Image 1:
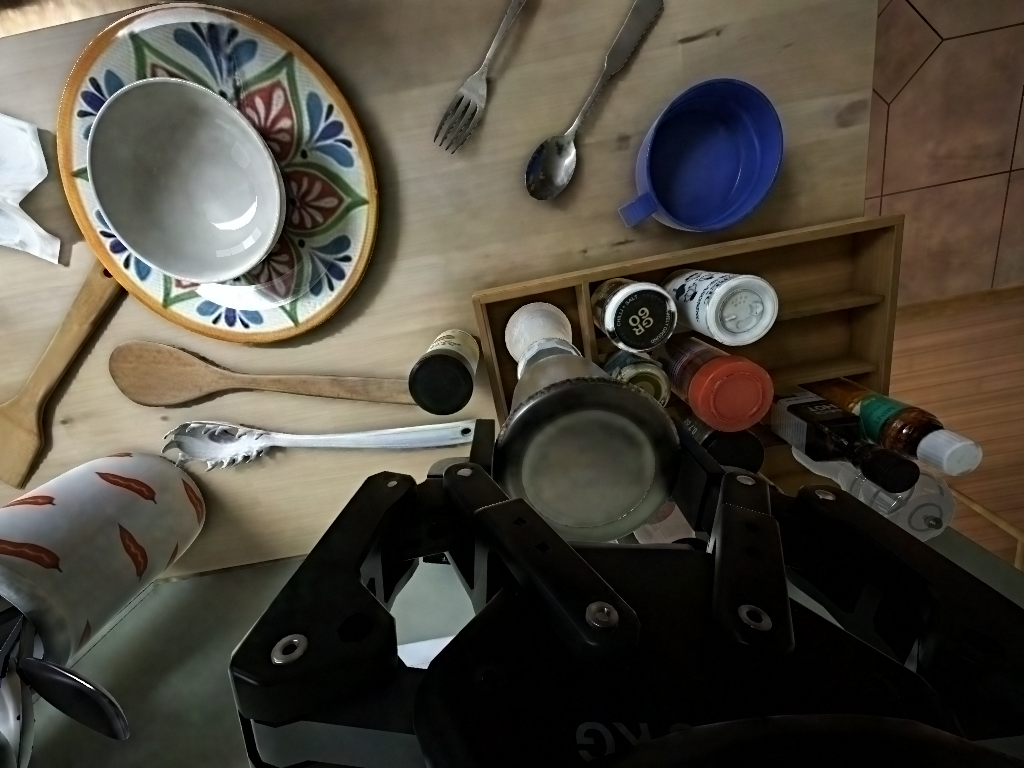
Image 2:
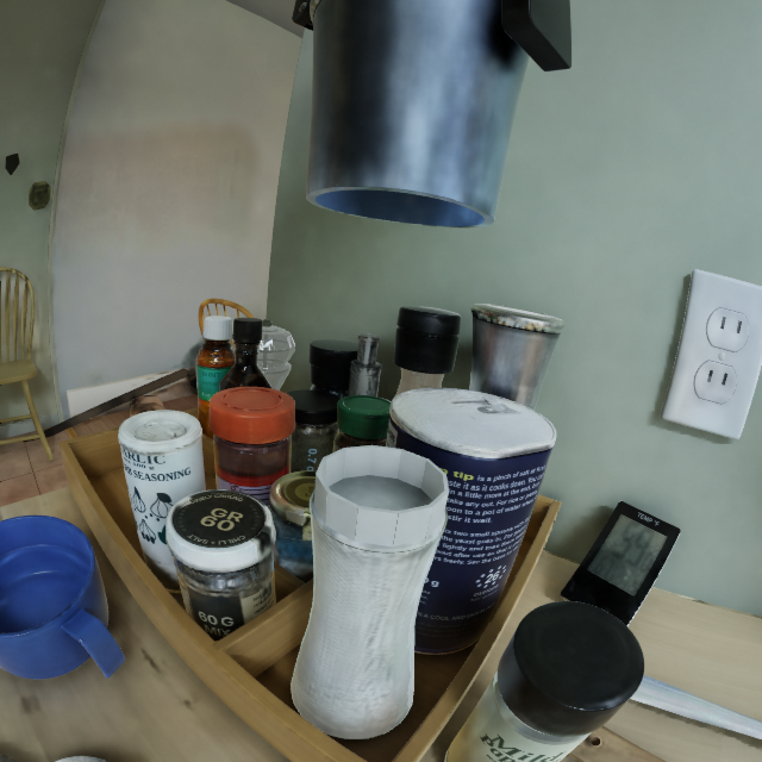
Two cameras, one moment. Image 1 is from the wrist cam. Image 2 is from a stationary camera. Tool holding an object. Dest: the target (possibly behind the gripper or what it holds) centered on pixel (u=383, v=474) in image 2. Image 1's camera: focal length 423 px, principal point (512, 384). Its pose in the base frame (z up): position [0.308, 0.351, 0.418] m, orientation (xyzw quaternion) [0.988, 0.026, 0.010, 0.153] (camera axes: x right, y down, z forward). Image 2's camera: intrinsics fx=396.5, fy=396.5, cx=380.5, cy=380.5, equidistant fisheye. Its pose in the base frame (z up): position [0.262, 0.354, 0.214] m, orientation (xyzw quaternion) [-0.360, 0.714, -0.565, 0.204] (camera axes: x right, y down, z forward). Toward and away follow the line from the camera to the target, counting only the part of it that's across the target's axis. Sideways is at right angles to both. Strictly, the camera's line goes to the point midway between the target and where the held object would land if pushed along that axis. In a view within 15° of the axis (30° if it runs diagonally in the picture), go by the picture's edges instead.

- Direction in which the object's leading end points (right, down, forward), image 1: [-0.02, -0.32, 0.95]
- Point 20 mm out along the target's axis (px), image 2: (390, 418)
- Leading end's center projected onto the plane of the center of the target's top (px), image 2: (366, 490)
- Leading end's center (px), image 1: (562, 402)
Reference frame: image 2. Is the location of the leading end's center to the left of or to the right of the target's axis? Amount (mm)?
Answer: 5 mm left
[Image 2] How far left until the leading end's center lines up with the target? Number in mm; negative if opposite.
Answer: -5
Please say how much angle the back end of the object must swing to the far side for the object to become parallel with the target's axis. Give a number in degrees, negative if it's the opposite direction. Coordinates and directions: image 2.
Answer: -1
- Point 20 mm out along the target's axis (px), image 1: (556, 386)
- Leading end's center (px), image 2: (399, 210)
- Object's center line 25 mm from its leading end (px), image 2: (411, 122)
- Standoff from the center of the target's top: 80 mm
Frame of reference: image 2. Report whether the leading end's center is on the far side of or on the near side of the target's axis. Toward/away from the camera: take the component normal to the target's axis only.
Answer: Near side
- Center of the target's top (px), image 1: (553, 376)
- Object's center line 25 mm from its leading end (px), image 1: (570, 424)
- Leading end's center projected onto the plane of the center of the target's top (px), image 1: (547, 360)
